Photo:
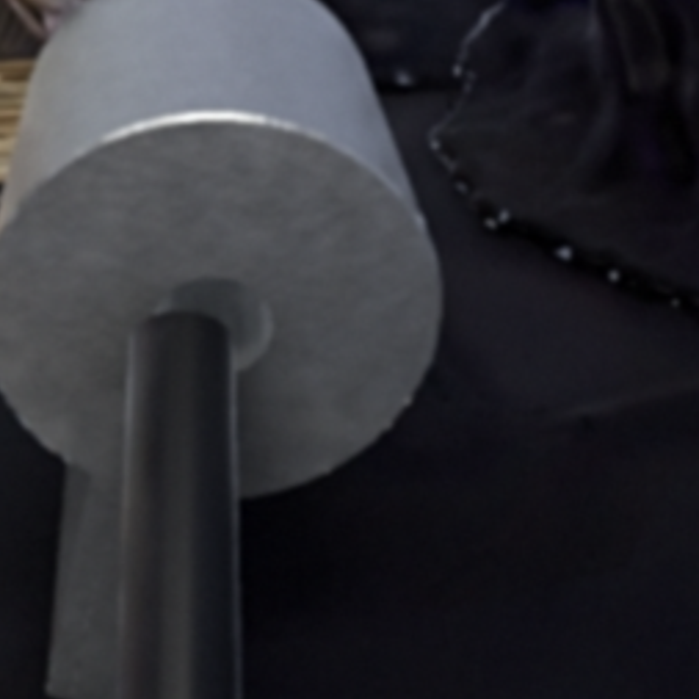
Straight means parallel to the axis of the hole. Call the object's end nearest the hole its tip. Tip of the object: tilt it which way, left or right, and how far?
2.4° to the left
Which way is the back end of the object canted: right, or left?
It's canted left.
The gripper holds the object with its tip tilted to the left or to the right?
The tip is tilted to the right.
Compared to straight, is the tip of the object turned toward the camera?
Yes
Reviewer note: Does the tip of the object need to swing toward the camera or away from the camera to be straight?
The tip needs to swing 20.0° away from the camera.
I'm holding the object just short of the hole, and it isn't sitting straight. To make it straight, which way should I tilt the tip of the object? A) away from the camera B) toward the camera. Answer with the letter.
A
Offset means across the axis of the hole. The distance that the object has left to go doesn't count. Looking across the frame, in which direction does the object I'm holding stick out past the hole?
To the left.
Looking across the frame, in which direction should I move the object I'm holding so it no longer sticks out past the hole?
To the right.
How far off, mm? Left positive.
3.8 mm
